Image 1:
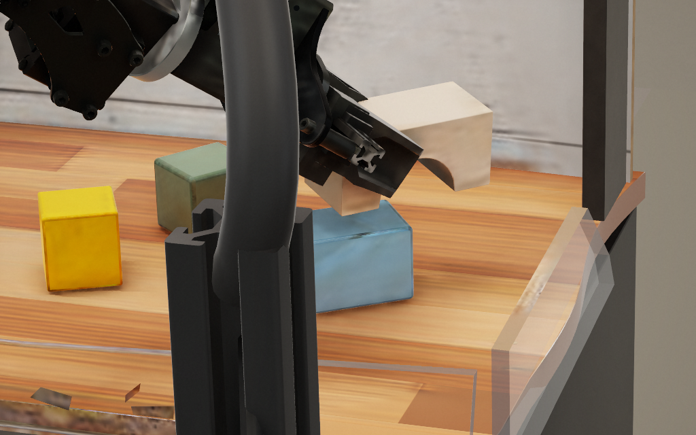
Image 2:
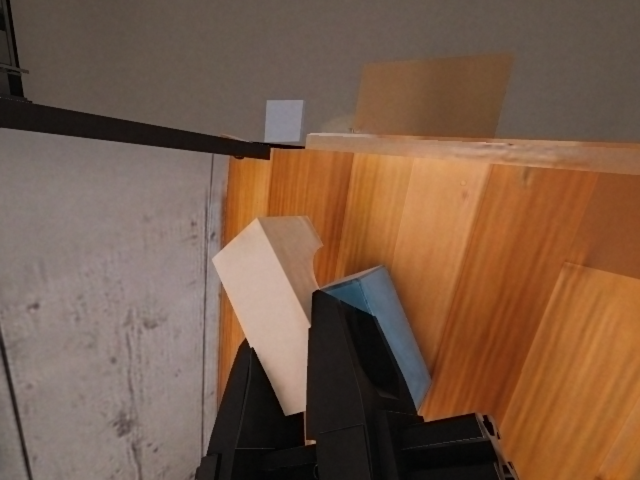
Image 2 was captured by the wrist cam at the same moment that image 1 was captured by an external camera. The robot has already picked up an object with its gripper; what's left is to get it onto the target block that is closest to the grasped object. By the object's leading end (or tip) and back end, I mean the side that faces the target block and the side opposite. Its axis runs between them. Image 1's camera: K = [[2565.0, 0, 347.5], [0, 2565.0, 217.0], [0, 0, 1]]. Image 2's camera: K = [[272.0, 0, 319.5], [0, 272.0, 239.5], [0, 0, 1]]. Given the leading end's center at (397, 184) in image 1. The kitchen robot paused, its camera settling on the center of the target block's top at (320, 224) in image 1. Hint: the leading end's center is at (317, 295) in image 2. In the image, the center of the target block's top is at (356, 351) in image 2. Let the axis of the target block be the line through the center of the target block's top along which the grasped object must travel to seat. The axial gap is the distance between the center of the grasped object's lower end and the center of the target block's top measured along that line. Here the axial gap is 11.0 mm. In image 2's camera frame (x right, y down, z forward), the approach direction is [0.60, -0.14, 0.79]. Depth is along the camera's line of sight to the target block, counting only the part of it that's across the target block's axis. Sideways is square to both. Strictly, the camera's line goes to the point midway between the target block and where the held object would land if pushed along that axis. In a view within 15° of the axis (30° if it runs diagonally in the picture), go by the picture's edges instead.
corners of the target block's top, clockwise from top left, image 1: (228, 221), (387, 197), (413, 226), (250, 251)
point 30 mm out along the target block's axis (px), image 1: (317, 146)
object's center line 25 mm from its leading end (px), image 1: (399, 121)
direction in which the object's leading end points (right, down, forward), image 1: [-0.02, 0.89, 0.45]
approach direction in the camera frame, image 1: [0.03, 0.92, 0.38]
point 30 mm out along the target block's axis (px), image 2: (314, 390)
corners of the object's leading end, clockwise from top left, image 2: (265, 249), (307, 215), (383, 353), (326, 373)
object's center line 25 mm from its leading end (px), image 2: (277, 314)
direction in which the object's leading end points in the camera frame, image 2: [0.54, -0.09, 0.84]
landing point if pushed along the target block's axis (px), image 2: (331, 287)
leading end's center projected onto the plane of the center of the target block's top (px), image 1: (397, 212)
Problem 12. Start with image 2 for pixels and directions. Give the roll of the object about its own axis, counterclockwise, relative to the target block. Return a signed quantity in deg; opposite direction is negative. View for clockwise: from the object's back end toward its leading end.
+10
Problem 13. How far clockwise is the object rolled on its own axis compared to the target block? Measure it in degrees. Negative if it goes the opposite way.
-10
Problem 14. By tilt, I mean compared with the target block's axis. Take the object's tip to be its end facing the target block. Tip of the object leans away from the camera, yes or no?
Yes
